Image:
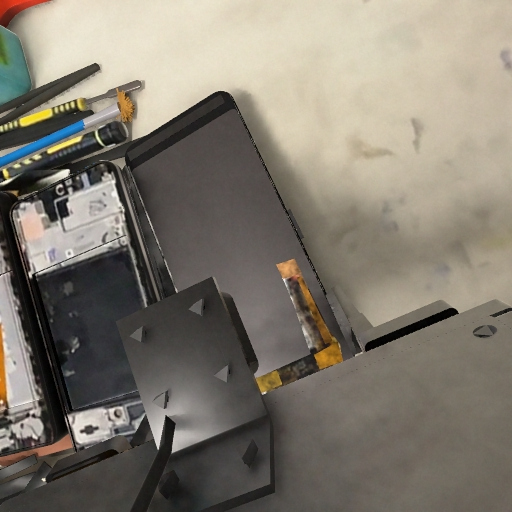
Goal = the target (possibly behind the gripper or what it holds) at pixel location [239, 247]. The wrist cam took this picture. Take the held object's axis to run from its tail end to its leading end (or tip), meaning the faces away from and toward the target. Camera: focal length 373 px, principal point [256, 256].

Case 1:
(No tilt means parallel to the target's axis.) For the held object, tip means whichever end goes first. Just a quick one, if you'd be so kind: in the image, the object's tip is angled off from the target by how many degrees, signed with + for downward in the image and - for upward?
+4°

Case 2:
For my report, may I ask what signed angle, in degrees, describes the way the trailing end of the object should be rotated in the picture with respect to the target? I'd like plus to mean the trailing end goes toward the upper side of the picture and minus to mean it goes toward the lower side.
-4°

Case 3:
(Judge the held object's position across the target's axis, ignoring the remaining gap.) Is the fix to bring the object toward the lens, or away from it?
Toward the lens, 4 mm.

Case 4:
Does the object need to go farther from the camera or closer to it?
Closer to the camera, by 4 mm.

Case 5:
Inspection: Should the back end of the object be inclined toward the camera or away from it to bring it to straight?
The back end should be inclined 2° toward the camera.

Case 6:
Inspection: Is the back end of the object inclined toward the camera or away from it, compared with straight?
The back end is inclined 2° away from the camera.

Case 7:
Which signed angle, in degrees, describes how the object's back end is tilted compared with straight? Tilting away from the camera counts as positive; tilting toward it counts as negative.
+2°
